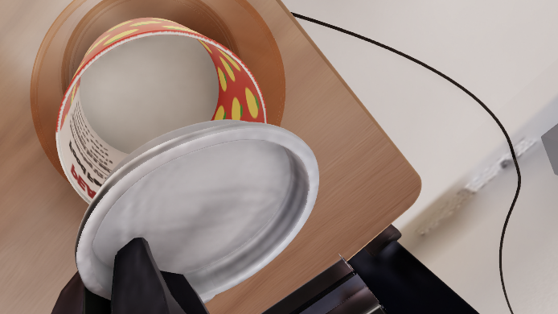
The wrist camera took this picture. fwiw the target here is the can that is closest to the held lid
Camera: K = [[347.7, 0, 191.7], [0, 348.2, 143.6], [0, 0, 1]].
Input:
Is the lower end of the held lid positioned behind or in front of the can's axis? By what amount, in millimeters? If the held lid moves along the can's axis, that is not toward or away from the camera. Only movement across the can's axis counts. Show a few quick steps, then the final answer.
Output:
Leading end at [196, 207], can at [167, 140]
Gap along the axis ≈ 13.6 mm
Pushed straight in, it lands at [187, 183]
Its miss has a component of 46.8 px away from the viewer
Scale that way ≈ 2.94 px/mm
Offset = 46.8 / 2.94 = 15.9 mm
So: behind, 15.9 mm
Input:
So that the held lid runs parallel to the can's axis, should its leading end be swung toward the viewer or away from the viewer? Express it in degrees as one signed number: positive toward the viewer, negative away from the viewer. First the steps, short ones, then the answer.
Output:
Leading end at [196, 207]
10 mm back along its center line: [210, 235]
If it were straight, that would be at [204, 229]
The difference has a component of 9.4 px away from the viewer
At about 3.13 px/mm, that's 9.4 / 3.13 = 3.0 mm
Its tail end leans asin(3.0 / 10) = 17° that way, so its leading end points toward the viewer
So: -17
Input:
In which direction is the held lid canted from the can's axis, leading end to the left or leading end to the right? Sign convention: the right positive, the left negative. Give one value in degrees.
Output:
-6
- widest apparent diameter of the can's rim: 206 px
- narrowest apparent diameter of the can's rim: 188 px
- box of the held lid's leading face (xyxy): [87, 118, 288, 274]
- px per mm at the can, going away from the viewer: 3.1
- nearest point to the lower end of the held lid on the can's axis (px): [174, 160]
